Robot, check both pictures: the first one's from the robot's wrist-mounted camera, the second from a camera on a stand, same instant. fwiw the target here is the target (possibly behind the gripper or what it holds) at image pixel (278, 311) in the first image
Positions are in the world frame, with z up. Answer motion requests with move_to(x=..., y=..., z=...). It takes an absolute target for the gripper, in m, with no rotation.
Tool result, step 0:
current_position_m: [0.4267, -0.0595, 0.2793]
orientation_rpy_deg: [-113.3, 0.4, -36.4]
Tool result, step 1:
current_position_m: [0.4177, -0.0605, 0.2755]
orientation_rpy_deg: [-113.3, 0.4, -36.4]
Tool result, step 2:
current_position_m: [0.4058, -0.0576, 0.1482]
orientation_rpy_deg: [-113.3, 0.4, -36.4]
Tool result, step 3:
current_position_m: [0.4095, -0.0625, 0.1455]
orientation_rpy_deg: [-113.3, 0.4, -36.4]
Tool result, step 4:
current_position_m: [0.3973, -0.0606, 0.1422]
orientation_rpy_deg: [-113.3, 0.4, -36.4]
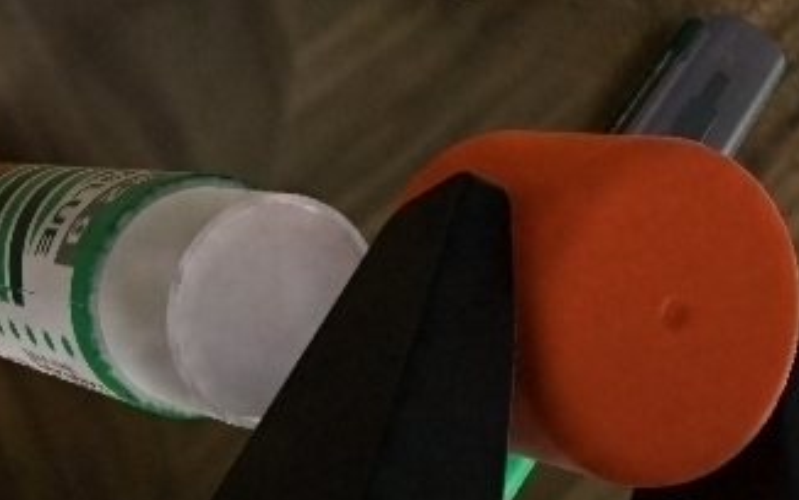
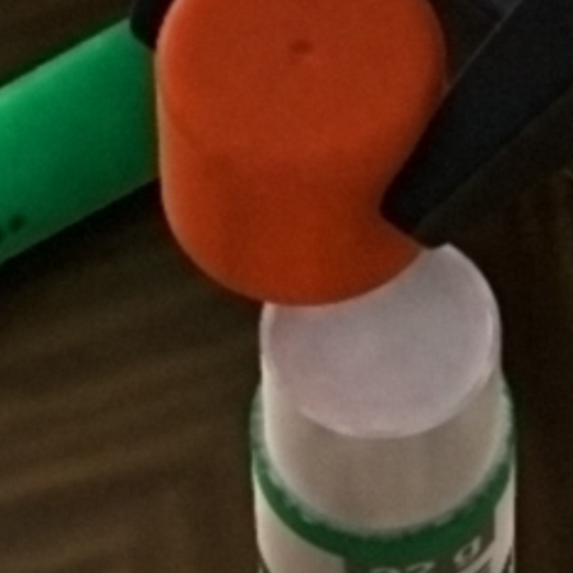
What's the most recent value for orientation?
[-113.3, 0.4, -36.4]
